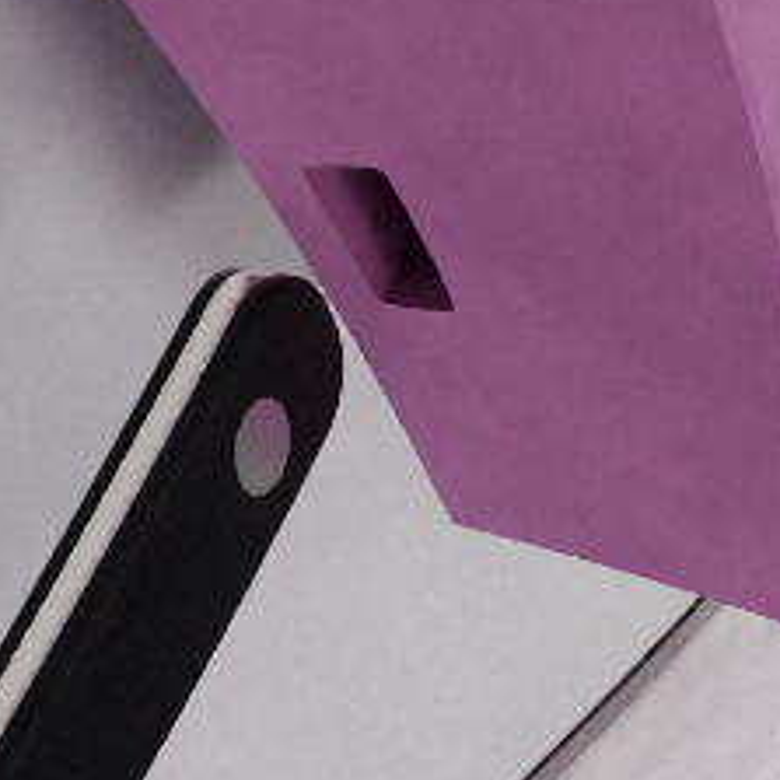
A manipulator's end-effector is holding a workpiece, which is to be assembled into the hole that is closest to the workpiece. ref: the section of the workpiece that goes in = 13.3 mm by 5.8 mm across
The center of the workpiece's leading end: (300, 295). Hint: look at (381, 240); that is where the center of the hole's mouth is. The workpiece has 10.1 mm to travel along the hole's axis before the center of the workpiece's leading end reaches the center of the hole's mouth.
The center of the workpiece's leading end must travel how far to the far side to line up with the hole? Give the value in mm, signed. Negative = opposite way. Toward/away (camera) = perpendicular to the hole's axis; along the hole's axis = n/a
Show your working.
Leading end at (300, 295), hole at (381, 240)
Gap along the axis ≈ 10.1 mm
Pushed straight in, it lands at (351, 192)
Its miss has a component of 26.6 px to the near side
Scale that way ≈ 7.81 px/mm
Offset = 26.6 / 7.81 = 3.4 mm
Answer: 3.4
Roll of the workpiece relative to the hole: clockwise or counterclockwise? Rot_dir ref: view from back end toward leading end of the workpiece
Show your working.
Across its leading end, its midline runs from (266, 290) to (335, 301)
Matched to the hole, that would run from (267, 292) to (334, 299)
So it's rolled about 4° clockwise
Answer: clockwise
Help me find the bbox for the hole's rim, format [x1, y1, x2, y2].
[295, 164, 459, 314]
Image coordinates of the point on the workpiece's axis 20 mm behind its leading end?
(175, 532)
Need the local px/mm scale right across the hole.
14.2
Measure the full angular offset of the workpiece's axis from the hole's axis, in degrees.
0
